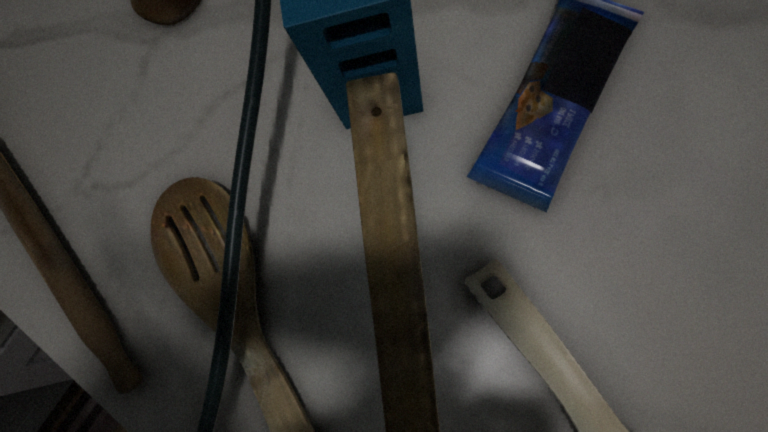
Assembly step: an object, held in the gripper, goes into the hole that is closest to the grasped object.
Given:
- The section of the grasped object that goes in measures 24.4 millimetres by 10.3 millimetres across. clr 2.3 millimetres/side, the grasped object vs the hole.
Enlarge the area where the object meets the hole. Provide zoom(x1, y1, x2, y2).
zoom(250, 0, 530, 280)
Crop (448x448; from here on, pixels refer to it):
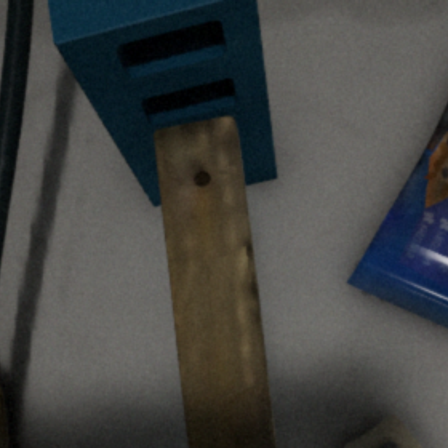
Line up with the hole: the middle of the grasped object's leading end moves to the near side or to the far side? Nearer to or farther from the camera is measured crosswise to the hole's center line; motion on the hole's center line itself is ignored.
Far side
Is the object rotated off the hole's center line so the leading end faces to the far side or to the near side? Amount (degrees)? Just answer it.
Far side, 1°
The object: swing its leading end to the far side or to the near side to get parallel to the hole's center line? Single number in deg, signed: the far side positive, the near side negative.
-1
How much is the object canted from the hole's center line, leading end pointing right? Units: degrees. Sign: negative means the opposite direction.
4
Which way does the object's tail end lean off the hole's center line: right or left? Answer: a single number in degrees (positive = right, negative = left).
-4
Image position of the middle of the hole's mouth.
(189, 102)
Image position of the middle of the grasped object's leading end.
(195, 128)
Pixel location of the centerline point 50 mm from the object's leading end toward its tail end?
(214, 289)
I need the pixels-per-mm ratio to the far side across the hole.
1.9
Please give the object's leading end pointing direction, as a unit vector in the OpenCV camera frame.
[-0.11, -0.97, 0.22]
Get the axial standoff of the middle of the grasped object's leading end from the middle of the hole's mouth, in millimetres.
13 mm
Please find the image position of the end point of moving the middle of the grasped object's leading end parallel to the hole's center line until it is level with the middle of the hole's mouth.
(188, 90)
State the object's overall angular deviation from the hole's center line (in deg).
4°
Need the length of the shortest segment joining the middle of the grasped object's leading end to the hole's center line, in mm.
6 mm
